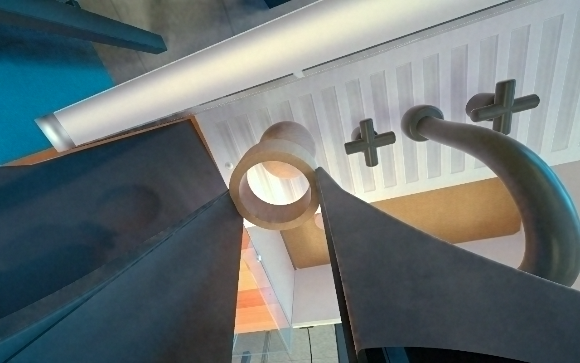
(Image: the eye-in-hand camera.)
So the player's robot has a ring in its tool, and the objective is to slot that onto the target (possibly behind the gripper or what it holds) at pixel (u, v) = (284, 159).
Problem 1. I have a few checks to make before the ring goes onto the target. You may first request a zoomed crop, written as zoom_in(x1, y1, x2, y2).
zoom_in(220, 120, 340, 240)
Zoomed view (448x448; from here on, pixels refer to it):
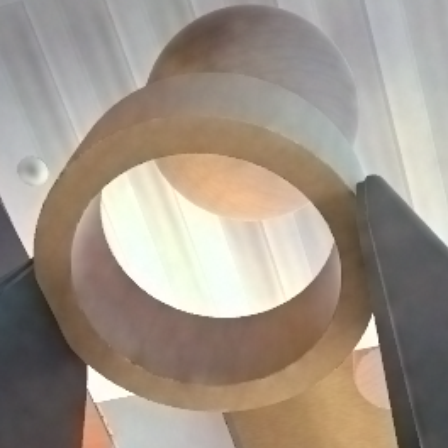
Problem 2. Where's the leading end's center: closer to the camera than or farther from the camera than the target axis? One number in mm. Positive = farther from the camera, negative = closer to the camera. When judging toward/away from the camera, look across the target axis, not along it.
0.6
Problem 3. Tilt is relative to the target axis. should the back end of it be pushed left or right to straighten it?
left
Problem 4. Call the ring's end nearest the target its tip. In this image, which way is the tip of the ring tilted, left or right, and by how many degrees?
Left, 2.3 degrees
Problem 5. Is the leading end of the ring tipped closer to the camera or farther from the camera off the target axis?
Closer
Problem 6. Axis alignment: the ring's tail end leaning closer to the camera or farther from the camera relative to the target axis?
Farther
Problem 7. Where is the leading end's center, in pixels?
(218, 219)
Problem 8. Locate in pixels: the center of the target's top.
(240, 148)
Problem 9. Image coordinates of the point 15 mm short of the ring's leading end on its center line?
(205, 277)
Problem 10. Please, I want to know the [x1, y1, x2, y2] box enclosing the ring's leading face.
[67, 71, 370, 342]
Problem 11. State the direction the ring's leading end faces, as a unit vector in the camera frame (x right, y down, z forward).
[0.05, -0.47, 0.88]
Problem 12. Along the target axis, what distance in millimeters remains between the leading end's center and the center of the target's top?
28.5 mm
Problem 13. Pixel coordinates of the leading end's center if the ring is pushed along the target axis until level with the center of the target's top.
(239, 151)
